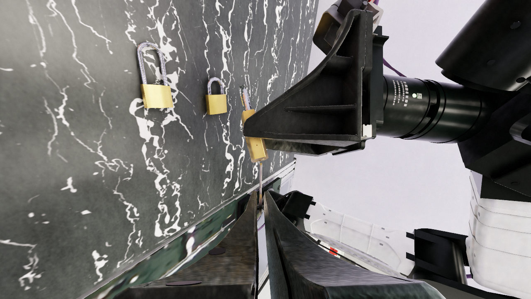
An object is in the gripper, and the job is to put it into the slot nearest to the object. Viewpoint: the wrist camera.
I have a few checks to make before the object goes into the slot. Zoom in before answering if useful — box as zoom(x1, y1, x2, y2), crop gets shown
zoom(200, 140, 300, 240)
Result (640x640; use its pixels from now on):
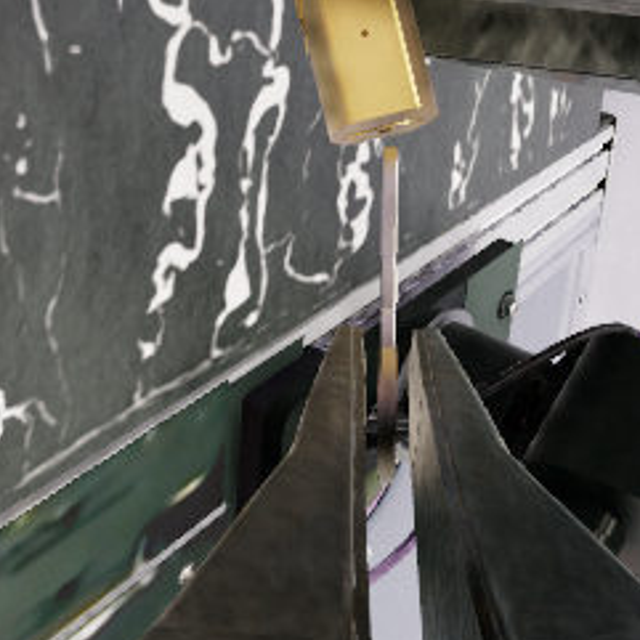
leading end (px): (390, 147)
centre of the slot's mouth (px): (385, 130)
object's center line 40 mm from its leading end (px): (385, 467)
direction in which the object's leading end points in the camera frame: [0.01, -0.99, 0.17]
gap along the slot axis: 2.9 mm
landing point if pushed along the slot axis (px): (385, 126)
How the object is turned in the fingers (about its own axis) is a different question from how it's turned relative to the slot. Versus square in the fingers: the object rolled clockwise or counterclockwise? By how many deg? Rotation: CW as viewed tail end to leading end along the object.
Can't tell exactly from this view: somewhere between 5° clockwise and 27° counterclockwise. A closer look or another angle would help.
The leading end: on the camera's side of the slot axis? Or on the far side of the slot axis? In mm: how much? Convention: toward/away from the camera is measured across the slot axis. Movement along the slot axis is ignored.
Hard to tell from this view: somewhere between 29.0 mm to the camera's side and 0.0 mm. A closer look or another angle would help.
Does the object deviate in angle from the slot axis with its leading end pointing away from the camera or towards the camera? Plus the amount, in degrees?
away, 3°
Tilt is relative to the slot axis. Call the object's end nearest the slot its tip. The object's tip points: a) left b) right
b
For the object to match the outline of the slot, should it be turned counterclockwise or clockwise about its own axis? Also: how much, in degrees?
Unclear from this view: probably between 24° clockwise and 7° counterclockwise. A closer look or another angle would help.
